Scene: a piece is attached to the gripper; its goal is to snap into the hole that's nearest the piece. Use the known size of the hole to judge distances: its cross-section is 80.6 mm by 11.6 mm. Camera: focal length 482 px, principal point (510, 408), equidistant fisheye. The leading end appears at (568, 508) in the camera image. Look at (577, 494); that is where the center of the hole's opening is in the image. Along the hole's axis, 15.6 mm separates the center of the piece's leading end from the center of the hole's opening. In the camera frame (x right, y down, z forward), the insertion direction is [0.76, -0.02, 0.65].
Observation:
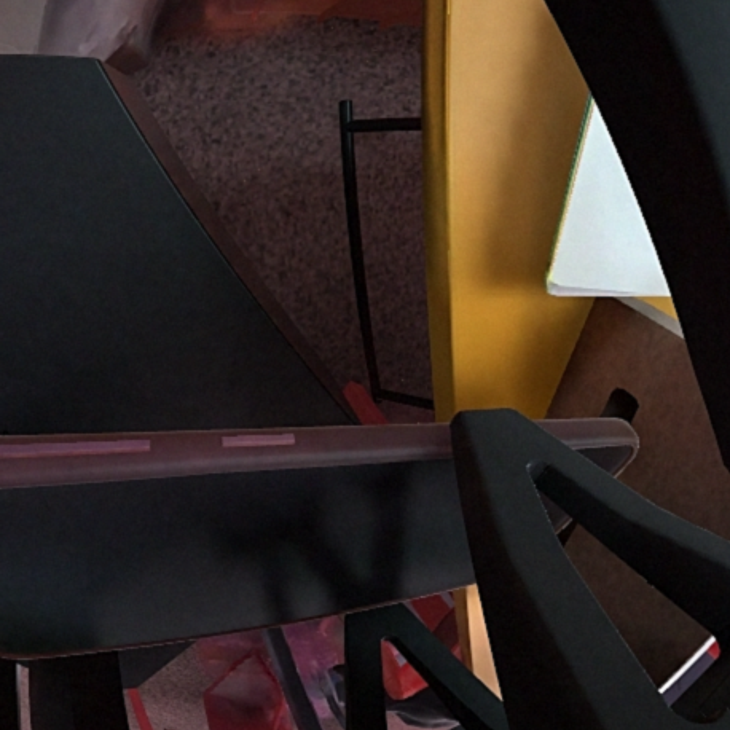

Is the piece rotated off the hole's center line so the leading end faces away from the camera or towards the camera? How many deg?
0.4° away
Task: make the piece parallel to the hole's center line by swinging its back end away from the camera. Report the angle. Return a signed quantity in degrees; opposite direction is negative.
0.4
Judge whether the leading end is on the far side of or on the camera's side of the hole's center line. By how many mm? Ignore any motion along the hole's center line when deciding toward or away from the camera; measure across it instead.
9.8 mm to the camera's side
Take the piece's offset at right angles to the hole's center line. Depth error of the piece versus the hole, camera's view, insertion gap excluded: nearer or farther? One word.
nearer
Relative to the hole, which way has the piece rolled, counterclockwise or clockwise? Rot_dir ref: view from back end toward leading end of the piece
clockwise
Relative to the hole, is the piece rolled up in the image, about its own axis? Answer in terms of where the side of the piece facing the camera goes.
no
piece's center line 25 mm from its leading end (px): (505, 522)
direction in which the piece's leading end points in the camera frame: [0.76, -0.01, 0.65]
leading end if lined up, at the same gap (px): (544, 501)
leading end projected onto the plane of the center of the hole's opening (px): (601, 500)
